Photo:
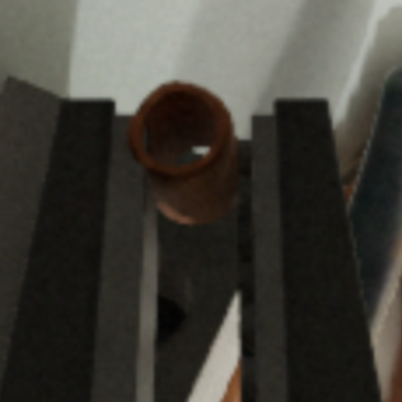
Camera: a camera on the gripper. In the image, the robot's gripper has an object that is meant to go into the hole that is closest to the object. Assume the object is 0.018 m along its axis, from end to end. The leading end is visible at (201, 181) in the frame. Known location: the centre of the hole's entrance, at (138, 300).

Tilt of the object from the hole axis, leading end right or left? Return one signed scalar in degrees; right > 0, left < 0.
8
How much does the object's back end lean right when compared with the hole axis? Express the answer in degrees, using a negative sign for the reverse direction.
-8
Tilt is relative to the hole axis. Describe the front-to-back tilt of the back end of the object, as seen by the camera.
Leaning toward the camera
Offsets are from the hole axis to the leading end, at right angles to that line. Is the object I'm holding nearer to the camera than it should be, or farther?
It's farther than it should be.
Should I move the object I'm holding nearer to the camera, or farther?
I should move it nearer.
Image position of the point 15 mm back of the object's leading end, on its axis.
(183, 137)
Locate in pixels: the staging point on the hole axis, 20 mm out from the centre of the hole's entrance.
(140, 215)
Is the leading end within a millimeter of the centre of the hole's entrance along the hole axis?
No
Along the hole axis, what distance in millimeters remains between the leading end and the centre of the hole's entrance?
23 mm
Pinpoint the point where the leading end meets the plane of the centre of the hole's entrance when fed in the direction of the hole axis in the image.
(192, 281)
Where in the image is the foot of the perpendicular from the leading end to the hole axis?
(140, 202)
